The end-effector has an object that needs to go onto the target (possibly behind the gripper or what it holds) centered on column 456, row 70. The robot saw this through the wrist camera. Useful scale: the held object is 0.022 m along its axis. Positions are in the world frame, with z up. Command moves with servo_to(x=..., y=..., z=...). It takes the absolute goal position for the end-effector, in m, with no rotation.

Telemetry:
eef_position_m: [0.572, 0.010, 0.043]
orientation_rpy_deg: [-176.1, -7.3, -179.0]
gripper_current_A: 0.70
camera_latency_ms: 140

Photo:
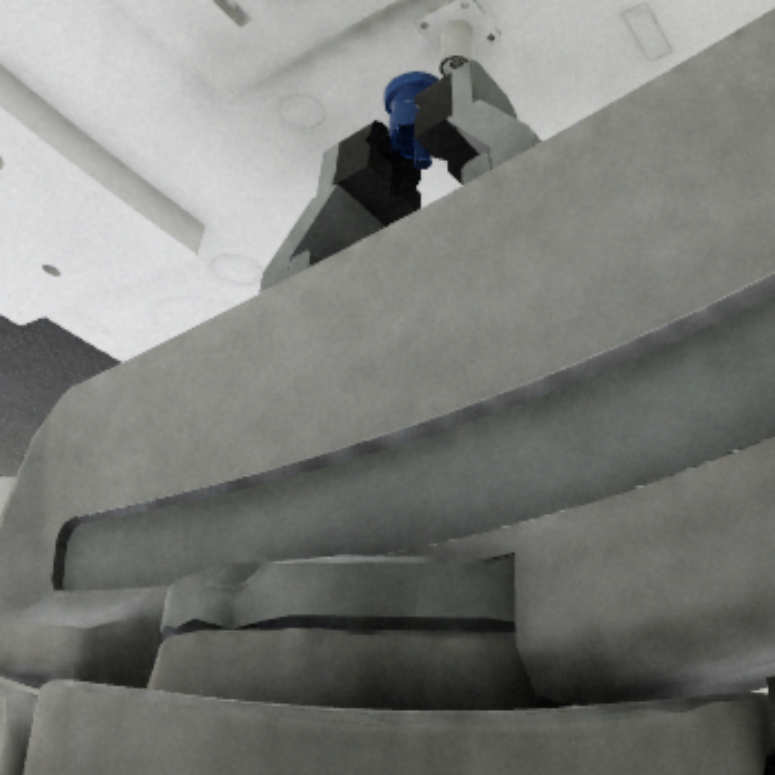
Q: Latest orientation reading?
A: [-176.1, -7.3, -179.0]
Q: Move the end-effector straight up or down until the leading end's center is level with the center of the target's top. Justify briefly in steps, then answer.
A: Now at [0.572, 0.010, 0.043]
Move by [0.000, 0.000, -0.011]
x: 0.572 + 0.000 = 0.572
y: 0.010 + 0.000 = 0.010
z: 0.043 - 0.011 = 0.032
So: servo_to(x=0.572, y=0.010, z=0.032)
